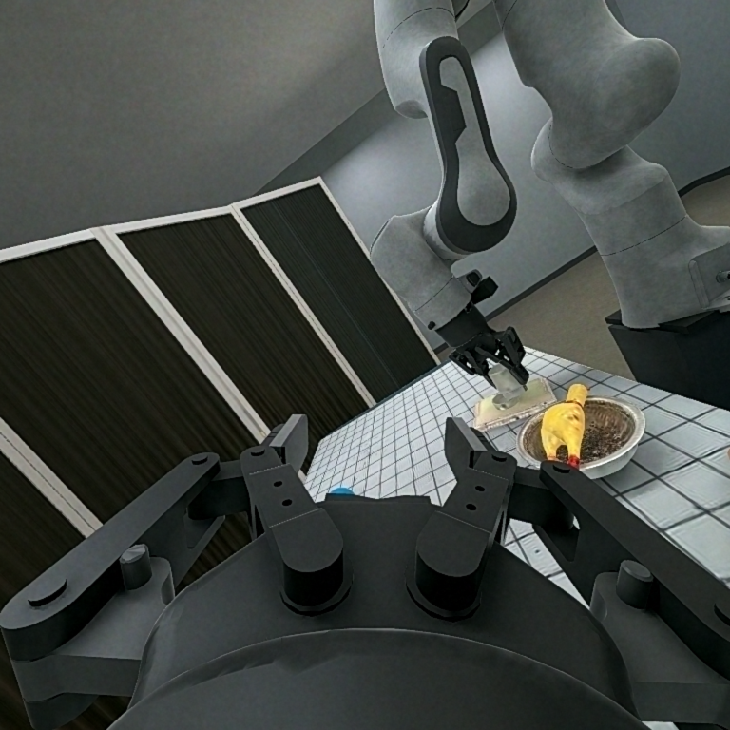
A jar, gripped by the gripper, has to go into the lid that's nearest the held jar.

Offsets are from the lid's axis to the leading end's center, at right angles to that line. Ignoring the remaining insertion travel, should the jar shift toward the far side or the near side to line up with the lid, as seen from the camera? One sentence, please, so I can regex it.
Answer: It should shift toward the far side.
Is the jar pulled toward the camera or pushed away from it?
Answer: pulled
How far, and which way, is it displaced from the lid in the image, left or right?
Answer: 21.5 mm right
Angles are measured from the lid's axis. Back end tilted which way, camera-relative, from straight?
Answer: Away from the camera.
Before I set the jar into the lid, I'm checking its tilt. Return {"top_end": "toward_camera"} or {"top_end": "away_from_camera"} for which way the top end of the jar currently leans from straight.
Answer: {"top_end": "away_from_camera"}
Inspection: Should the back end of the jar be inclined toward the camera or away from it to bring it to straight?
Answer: The back end should be inclined 6° toward the camera.
